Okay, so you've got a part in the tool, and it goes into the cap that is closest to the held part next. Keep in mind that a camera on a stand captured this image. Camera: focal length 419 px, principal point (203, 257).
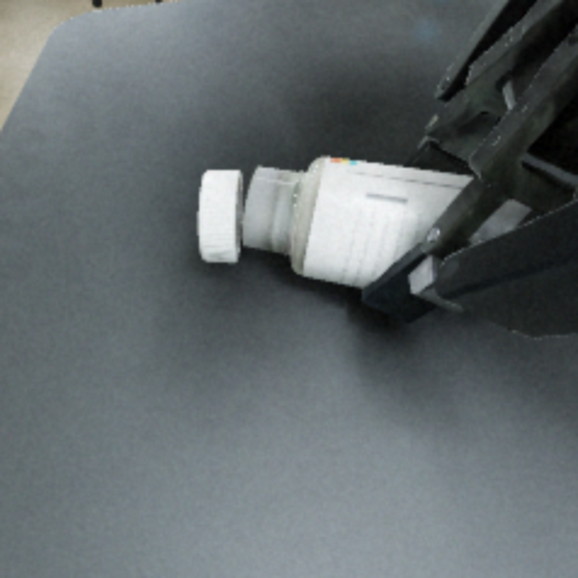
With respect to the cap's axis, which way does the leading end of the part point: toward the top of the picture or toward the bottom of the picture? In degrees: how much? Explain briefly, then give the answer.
Leading end at (252, 206)
50 mm back along its center line: (371, 227)
If it were straight, that would be at (372, 209)
The difference has a component of 17.7 px toward the bottom of the picture
At about 2.43 px/mm, that's 17.7 / 2.43 = 7.3 mm
Its back end leans asin(7.3 / 50) = 8° that way, so its leading end points toward the top of the picture
=> Up, 8°
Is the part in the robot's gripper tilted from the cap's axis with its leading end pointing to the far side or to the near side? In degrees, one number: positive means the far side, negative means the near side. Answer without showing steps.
7
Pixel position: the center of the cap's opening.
(238, 217)
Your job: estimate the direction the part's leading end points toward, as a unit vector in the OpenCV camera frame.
[-0.95, -0.20, 0.25]
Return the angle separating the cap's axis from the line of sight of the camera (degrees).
85°
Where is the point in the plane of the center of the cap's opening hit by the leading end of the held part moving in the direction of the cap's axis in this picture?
(239, 206)
